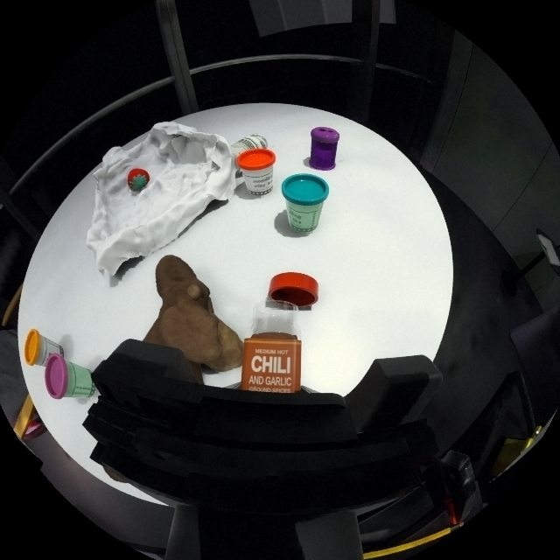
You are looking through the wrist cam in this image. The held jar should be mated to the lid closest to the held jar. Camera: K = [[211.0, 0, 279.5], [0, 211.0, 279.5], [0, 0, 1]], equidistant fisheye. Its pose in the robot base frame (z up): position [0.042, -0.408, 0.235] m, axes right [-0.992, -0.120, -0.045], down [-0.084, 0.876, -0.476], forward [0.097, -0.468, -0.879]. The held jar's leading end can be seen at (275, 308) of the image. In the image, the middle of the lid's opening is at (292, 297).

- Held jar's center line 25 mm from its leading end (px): (274, 336)
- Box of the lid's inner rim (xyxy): [271, 288, 315, 305]
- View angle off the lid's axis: 67°
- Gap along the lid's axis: 12 mm
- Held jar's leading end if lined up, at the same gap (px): (291, 310)
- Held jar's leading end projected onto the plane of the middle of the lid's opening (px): (277, 295)
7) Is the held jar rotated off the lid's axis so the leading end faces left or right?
Left
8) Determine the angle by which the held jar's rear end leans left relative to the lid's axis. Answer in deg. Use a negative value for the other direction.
-5
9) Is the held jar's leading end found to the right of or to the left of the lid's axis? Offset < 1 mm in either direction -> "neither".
Left
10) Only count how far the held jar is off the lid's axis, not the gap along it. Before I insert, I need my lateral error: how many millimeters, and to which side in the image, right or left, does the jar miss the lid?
14 mm, left
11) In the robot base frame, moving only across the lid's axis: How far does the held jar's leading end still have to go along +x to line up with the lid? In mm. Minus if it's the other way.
-14
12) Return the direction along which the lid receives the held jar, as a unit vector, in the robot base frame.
[0.00, -1.00, 0.00]
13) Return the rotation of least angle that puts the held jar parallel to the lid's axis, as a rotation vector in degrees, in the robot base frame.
[1, 0, -5]
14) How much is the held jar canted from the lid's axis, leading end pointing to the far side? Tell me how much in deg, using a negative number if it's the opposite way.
-1
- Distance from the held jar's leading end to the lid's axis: 14 mm
